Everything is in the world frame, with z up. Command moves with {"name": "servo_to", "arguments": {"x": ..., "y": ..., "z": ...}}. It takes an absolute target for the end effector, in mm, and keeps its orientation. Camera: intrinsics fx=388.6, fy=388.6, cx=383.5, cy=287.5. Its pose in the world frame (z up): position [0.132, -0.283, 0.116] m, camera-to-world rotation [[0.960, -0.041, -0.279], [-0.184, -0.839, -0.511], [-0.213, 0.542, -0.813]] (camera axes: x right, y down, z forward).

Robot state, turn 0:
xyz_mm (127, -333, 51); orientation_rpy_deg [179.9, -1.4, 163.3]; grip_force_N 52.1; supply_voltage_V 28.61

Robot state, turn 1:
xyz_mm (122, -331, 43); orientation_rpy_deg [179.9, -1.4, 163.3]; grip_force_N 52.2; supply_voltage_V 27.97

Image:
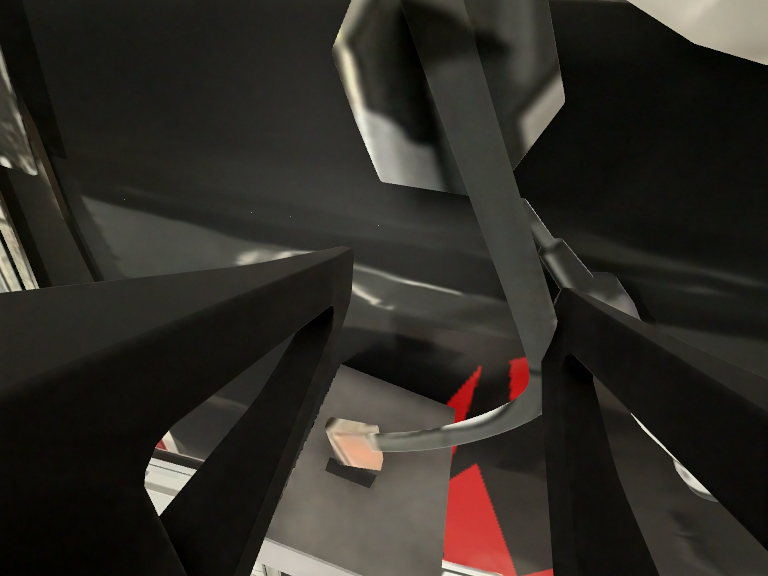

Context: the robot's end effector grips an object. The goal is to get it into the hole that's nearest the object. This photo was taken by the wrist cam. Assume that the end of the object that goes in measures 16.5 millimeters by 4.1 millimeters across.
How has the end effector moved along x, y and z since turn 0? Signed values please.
(-5, 2, -8)
